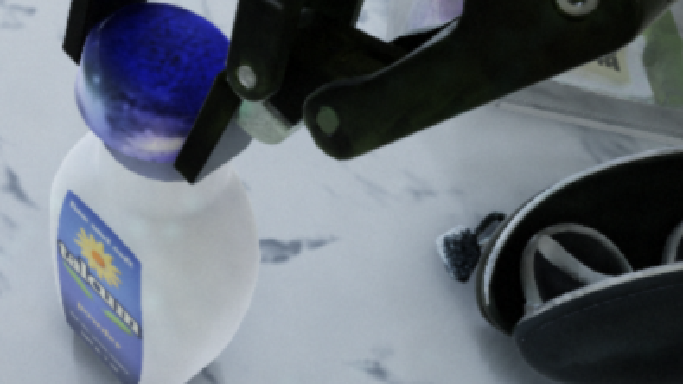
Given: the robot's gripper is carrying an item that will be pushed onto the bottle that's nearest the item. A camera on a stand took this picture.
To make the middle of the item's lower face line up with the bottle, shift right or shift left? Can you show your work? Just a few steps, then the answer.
Lower end at (151, 99), bottle at (168, 123)
Gap along the axis ≈ 4.0 mm
Pushed straight on, it lands at (150, 109)
Its miss has a component of 20.6 px left
Scale that way ≈ 3.84 px/mm
Offset = 20.6 / 3.84 = 5.4 mm
=> right
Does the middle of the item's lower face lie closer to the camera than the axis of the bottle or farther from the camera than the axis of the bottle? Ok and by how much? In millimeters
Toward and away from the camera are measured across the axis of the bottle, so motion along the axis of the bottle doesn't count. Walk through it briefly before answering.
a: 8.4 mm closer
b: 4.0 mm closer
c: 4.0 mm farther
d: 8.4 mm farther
Lower end at (151, 99), bottle at (168, 123)
Gap along the axis ≈ 4.0 mm
Pushed straight on, it lands at (150, 109)
Its miss has a component of 12.2 px farther from the camera
Scale that way ≈ 3.02 px/mm
Offset = 12.2 / 3.02 = 4.0 mm
=> c
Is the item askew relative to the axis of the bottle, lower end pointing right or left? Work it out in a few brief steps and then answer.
Lower end at (151, 99)
10 mm back along its center line: (160, 73)
If it were straight, that would be at (154, 72)
The difference has a component of 6.6 px right
At about 4.06 px/mm, that's 6.6 / 4.06 = 1.6 mm
Its rear end leans asin(1.6 / 10) = 9° that way, so its lower end points left
=> left
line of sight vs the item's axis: 41 degrees
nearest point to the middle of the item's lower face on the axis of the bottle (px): (170, 113)
